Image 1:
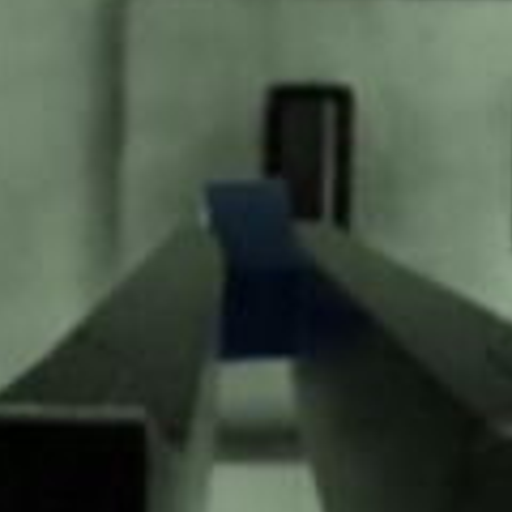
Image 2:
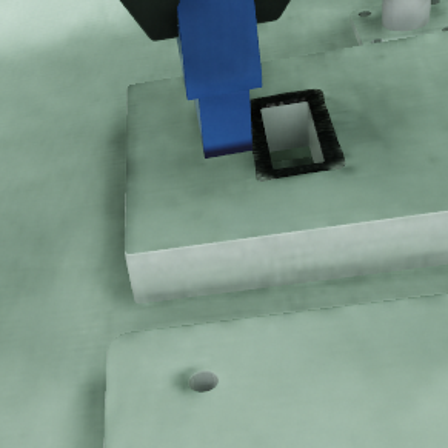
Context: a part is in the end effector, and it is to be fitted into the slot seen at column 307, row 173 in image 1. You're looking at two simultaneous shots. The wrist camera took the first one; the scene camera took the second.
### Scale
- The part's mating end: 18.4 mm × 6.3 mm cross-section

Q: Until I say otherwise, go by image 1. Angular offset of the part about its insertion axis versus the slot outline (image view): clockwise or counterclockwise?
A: counterclockwise
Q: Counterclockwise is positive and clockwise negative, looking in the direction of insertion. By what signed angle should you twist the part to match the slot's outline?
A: -3°
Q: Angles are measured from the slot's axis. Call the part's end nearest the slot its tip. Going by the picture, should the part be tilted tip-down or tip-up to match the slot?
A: tip-down
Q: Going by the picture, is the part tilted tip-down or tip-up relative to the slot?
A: tip-up
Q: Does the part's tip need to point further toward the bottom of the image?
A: Yes
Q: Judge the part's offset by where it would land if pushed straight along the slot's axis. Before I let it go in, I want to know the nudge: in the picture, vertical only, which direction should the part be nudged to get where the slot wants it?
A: Up
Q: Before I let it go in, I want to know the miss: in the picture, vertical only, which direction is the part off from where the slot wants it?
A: Down
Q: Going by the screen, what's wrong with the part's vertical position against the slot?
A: It's low
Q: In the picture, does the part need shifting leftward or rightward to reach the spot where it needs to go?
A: It needs shifting rightward.
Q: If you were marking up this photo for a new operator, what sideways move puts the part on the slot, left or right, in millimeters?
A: Right, 10.4 mm
